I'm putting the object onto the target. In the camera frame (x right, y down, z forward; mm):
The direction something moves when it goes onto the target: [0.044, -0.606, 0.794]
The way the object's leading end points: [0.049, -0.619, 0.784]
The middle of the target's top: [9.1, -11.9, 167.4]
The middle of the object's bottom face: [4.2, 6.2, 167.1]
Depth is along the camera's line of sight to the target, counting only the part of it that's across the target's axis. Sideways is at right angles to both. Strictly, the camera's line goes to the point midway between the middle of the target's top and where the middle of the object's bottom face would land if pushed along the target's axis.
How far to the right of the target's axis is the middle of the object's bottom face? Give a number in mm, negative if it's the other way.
-4.5

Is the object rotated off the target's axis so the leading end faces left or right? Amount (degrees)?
0 degrees

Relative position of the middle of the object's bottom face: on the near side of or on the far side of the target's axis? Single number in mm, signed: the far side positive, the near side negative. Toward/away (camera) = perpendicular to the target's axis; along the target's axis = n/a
14.2

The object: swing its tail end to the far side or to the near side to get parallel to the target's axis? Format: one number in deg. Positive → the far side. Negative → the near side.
-1
